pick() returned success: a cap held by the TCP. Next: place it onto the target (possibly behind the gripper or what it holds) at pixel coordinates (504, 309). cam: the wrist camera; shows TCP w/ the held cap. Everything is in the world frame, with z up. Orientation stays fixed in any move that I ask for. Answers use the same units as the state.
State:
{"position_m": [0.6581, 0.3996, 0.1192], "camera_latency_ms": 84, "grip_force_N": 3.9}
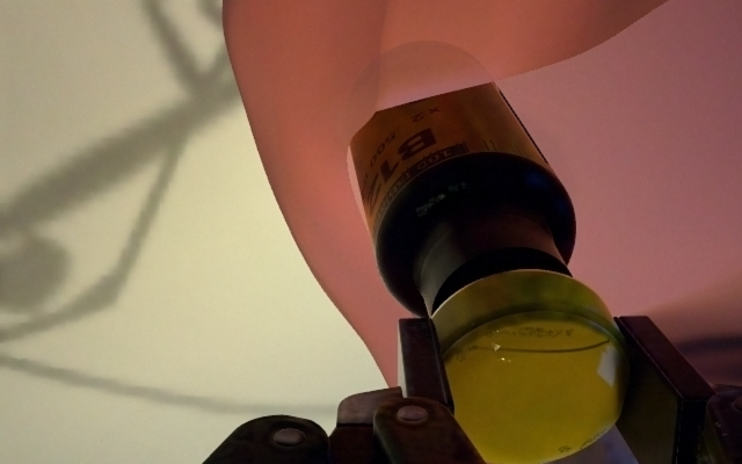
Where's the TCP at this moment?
[0.6581, 0.3996, 0.1192]

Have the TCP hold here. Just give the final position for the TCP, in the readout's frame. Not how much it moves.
[0.6581, 0.3996, 0.1192]

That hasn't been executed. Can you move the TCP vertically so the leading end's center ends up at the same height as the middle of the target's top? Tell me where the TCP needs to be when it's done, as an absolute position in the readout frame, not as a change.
[0.6581, 0.3996, 0.1100]
